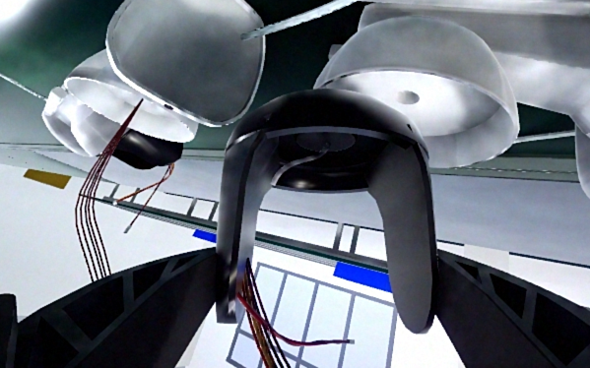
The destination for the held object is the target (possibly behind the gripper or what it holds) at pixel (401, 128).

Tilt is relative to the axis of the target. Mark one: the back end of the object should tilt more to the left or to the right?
left
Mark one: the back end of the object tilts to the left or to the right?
right
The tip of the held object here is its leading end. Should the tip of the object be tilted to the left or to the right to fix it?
The tip should be tilted to the right.
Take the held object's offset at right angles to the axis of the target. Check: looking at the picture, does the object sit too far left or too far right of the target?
Too far left
